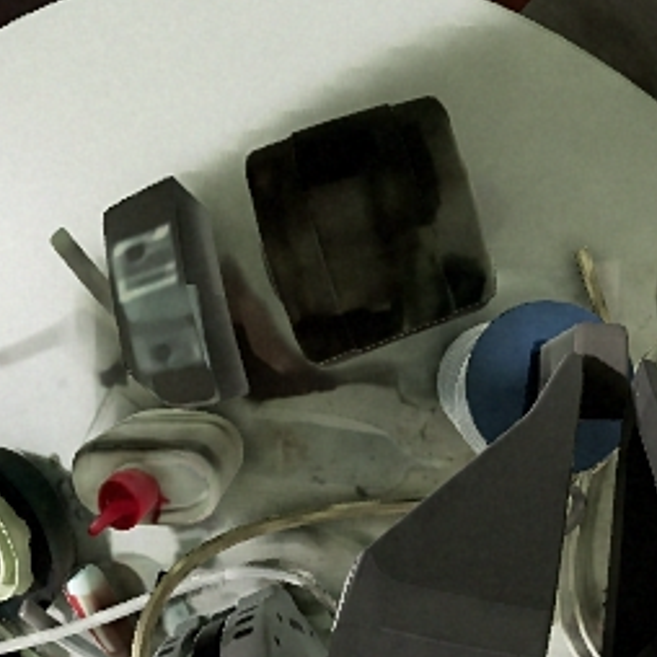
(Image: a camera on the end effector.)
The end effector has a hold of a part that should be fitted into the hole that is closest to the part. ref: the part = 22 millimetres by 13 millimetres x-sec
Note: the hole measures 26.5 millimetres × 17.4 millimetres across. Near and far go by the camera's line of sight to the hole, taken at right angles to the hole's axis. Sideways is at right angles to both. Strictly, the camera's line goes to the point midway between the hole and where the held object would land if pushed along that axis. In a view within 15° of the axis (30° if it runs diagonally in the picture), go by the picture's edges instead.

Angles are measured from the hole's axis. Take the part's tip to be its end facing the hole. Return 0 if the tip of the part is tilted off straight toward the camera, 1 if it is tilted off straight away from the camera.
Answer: 1
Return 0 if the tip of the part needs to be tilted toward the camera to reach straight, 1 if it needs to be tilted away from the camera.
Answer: 0
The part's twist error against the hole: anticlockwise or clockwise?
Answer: The twist error is anticlockwise.
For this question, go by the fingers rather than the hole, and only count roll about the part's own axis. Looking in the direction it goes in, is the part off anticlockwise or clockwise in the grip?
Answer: anticlockwise
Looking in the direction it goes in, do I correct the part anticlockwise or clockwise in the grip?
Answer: clockwise
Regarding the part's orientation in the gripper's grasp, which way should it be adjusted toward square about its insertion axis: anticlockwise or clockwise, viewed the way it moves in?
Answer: Clockwise
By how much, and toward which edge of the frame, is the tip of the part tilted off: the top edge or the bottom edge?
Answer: 4.3° toward the top edge
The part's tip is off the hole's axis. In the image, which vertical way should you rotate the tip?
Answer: Down
